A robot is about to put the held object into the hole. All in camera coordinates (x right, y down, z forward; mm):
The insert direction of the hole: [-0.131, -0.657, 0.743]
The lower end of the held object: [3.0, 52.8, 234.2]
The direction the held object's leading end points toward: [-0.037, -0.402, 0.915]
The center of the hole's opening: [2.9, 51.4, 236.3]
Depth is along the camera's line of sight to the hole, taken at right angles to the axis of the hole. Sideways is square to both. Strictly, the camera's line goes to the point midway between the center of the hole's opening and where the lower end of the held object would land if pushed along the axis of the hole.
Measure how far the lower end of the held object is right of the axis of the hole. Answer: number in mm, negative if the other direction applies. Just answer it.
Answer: -0.2
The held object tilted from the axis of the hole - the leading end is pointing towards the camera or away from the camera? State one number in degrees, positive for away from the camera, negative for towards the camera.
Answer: 18.2
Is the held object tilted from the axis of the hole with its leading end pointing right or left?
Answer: Right
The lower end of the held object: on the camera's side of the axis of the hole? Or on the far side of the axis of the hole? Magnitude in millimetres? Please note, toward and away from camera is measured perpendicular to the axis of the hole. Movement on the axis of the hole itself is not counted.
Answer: Camera's side, 0.4 mm
